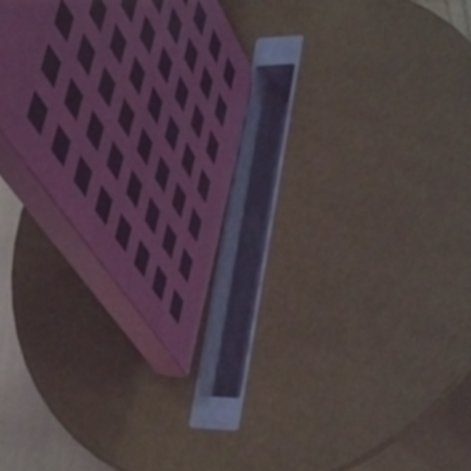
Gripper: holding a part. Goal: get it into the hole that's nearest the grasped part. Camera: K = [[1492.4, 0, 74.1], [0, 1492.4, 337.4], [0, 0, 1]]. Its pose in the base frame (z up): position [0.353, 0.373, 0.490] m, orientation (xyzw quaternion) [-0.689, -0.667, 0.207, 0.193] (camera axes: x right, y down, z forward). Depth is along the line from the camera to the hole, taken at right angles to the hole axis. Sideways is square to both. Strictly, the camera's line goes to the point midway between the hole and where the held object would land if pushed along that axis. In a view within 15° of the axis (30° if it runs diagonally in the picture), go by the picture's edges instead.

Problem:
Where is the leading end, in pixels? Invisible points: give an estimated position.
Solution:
(211, 223)
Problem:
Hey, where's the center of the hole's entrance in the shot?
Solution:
(247, 225)
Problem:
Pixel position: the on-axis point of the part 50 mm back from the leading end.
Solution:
(89, 26)
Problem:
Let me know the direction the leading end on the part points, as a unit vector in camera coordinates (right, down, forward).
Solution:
[0.40, 0.46, 0.79]
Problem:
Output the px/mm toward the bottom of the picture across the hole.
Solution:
6.2
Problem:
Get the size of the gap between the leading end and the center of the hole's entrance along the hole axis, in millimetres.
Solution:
7.2 mm
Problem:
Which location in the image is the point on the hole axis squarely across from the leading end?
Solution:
(230, 208)
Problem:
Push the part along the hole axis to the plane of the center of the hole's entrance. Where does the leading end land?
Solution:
(229, 240)
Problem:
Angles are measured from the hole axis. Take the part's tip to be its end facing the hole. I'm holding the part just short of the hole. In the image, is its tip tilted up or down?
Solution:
Down
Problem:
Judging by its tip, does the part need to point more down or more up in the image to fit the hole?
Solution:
up
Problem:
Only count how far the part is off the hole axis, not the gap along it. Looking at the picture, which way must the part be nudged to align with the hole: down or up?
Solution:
Up
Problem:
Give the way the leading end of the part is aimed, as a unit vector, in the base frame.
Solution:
[-0.03, 0.37, -0.93]
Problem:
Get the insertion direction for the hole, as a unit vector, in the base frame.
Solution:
[-0.17, 0.46, -0.87]
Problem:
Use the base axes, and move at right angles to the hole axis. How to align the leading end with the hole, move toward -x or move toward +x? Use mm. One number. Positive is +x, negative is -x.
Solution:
-1.4
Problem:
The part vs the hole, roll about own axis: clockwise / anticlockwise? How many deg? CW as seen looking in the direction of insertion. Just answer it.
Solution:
anticlockwise, 2.1°
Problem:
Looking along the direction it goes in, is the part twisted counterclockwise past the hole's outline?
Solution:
Yes.
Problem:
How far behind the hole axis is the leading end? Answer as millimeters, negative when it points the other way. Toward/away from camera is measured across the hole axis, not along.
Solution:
0.6
